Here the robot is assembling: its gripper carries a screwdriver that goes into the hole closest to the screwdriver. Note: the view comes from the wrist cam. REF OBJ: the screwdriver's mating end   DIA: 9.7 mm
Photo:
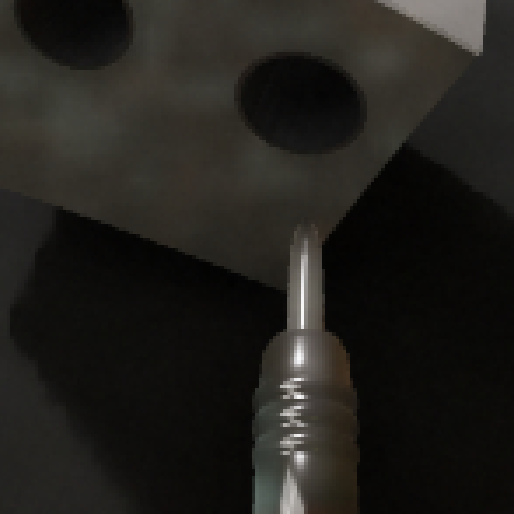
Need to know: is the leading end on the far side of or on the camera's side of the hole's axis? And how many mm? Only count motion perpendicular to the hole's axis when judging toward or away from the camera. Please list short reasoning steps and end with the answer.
Leading end at [306, 220], hole at [300, 106]
Gap along the axis ≈ 10.7 mm
Pushed straight in, it lands at [325, 155]
Its miss has a component of 39.9 px away from the camera
Scale that way ≈ 6.29 px/mm
Offset = 39.9 / 6.29 = 6.3 mm
Answer: Far side, 6.3 mm
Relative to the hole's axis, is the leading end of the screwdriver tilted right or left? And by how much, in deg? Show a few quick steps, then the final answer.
Leading end at [306, 220]
20 mm back along its center line: [305, 383]
If it were straight, that would be at [263, 377]
The difference has a component of 41.7 px right
At about 10.54 px/mm, that's 41.7 / 10.54 = 4.0 mm
Its back end leans asin(4.0 / 20) = 12° that way, so its leading end points left
Answer: Left, 12°
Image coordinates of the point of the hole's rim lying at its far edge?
[287, 147]
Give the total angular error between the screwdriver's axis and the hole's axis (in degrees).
11°
